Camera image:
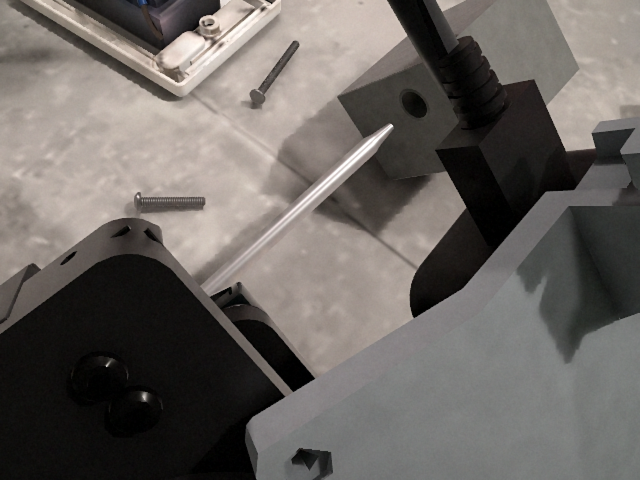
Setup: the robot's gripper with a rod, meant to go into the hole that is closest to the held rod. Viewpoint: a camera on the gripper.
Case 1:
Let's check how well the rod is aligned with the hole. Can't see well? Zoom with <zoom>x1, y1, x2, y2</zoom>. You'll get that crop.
<zoom>320, 40, 460, 180</zoom>
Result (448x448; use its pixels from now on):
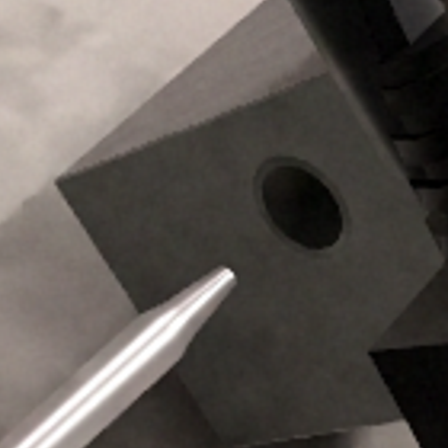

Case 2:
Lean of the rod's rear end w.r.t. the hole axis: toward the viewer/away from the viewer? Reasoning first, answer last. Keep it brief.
If it were straight, the rod would be seen about 54° from end-on
It's seen about 62° from end-on
Its rear end leans 62 - 54 = 8° away from the viewer, so its leading end points toward the viewer
Answer: away

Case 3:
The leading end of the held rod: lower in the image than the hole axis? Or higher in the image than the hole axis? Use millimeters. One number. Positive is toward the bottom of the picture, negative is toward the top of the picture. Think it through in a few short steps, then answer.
Leading end at (226, 276), hole at (301, 207)
Gap along the axis ≈ 12.4 mm
Pushed straight in, it lands at (300, 206)
Its miss has a component of 1.9 px toward the top of the picture
Scale that way ≈ 9.94 px/mm
Offset = 1.9 / 9.94 = 0.2 mm
Answer: -0.2
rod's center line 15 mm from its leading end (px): (122, 371)
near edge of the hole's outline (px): (325, 185)
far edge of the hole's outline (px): (278, 229)
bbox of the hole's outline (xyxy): [262, 165, 342, 249]
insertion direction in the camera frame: [0.65, -0.64, 0.41]
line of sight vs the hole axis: 51 degrees
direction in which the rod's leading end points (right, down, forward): [0.70, -0.66, 0.27]
